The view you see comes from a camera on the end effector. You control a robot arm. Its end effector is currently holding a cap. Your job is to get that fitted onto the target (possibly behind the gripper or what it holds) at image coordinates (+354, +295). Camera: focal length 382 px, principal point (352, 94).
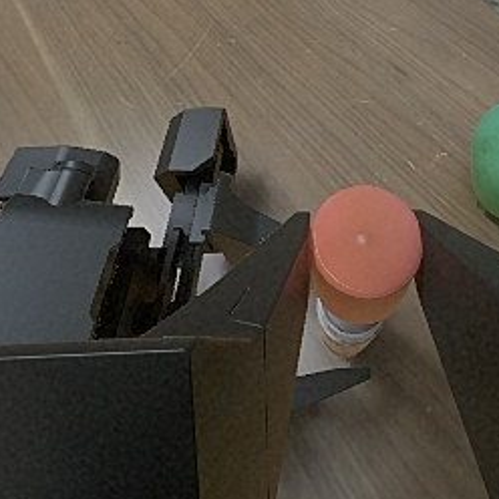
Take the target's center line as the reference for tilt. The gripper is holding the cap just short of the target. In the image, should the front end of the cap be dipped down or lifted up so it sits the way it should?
up
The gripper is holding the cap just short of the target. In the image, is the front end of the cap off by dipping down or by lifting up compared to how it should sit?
down
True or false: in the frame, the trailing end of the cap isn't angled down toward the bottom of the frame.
True
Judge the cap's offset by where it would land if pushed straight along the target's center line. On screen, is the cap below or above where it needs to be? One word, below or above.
above
